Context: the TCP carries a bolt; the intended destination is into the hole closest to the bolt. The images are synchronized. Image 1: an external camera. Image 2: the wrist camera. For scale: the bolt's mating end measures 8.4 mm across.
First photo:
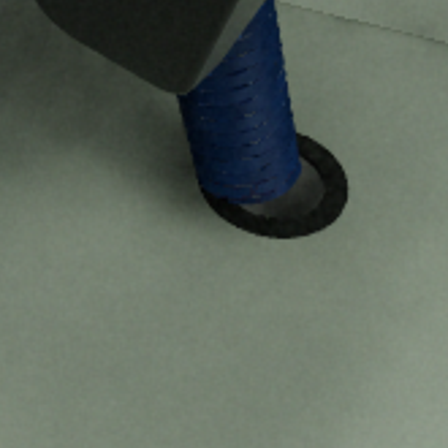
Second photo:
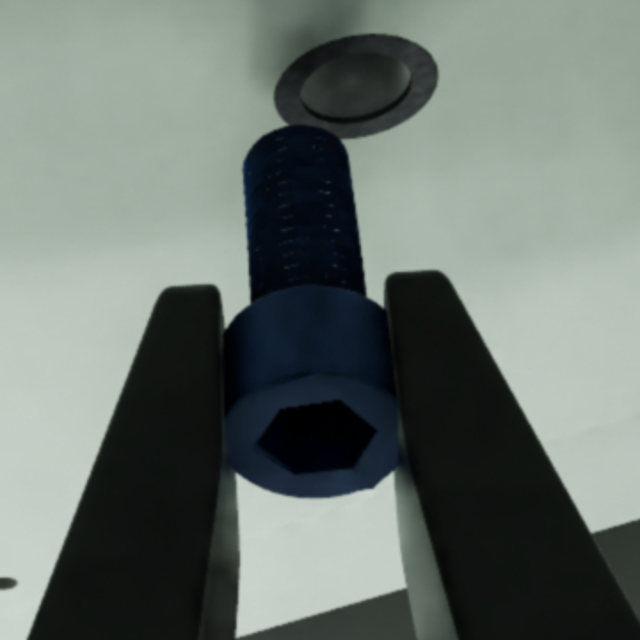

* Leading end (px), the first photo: (249, 171)
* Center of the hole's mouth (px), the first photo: (274, 180)
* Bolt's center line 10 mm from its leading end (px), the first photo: (228, 72)
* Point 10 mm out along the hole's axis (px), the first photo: (291, 98)
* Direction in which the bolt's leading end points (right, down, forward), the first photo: [-0.01, 0.65, 0.76]
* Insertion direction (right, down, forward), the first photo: [-0.28, 0.59, 0.75]
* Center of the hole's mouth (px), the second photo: (356, 89)
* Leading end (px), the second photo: (295, 163)
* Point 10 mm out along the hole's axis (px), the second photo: (376, 191)
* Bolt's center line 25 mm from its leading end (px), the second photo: (310, 394)
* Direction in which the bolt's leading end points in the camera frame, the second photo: [0.05, -0.68, 0.73]
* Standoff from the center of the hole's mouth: 6.1 mm
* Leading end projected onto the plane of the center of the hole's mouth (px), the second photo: (285, 101)
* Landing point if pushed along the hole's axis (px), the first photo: (241, 220)
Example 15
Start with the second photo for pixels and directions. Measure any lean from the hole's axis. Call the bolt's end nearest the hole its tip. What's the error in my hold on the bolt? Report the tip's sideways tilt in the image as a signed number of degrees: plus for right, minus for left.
3°
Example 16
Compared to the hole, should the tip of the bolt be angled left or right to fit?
Left.
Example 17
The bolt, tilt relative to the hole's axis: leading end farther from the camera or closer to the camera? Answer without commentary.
Farther
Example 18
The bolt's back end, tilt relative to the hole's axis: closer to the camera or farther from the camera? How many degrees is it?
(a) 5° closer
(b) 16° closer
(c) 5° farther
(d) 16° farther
b
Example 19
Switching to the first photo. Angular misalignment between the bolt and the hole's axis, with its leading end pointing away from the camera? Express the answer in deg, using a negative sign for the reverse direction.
-3
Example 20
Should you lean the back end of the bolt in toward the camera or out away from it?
toward
